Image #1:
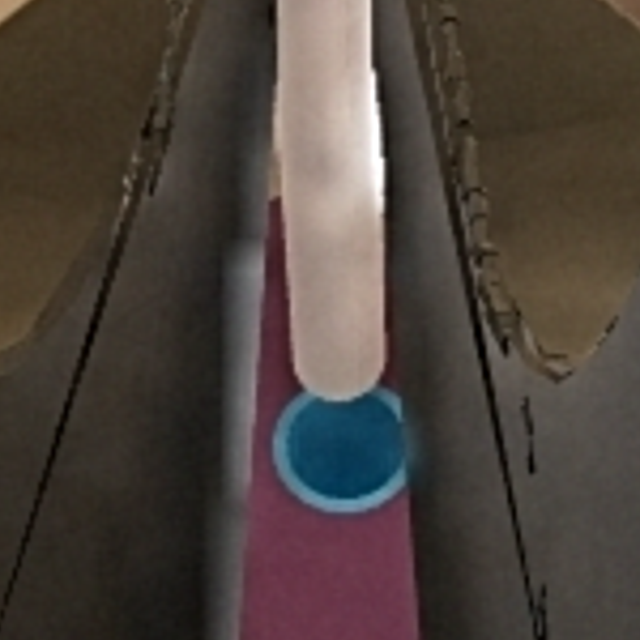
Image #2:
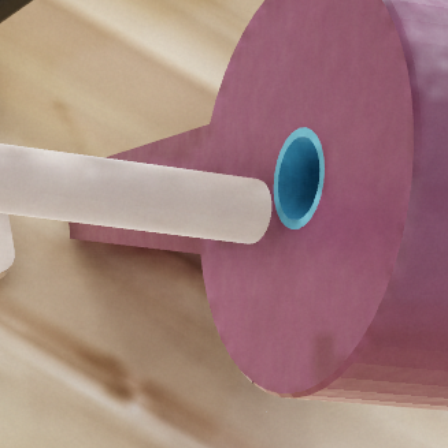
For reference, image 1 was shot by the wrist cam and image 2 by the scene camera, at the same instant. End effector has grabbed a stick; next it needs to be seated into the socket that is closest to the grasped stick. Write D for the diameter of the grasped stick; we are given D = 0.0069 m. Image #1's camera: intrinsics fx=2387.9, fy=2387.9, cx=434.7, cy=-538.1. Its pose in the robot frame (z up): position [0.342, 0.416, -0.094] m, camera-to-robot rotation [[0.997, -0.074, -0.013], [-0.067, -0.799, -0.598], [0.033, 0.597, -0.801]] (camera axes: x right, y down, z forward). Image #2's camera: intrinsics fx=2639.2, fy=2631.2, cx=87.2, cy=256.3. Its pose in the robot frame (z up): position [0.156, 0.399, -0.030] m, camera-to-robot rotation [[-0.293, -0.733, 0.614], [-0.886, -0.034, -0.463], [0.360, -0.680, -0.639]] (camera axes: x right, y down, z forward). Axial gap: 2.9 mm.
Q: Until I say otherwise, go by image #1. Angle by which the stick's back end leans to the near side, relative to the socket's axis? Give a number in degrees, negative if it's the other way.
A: +2
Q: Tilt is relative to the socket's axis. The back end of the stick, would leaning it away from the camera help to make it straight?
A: Yes
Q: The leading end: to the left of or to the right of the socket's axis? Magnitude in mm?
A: 0 mm
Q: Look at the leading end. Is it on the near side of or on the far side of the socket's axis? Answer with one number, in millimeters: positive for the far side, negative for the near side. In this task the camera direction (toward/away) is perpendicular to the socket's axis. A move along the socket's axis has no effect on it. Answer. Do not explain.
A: +5
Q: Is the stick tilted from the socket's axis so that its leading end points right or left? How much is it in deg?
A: 1° right
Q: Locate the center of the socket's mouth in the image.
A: (345, 443)
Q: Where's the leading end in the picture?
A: (339, 360)
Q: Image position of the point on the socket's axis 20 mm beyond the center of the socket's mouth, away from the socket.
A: (343, 285)
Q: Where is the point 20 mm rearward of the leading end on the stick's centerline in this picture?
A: (332, 207)
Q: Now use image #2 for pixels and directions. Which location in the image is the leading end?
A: (256, 211)
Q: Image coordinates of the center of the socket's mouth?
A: (298, 178)
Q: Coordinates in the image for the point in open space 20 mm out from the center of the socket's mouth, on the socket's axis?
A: (128, 158)
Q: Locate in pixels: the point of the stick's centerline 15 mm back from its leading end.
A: (132, 195)
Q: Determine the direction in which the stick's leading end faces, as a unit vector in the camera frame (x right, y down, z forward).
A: [0.89, 0.11, 0.44]
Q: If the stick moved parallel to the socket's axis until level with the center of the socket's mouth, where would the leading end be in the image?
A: (280, 214)
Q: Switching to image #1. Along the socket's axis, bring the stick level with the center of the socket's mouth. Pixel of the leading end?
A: (339, 382)
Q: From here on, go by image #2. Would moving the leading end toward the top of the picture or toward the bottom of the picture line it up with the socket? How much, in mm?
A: 4 mm up
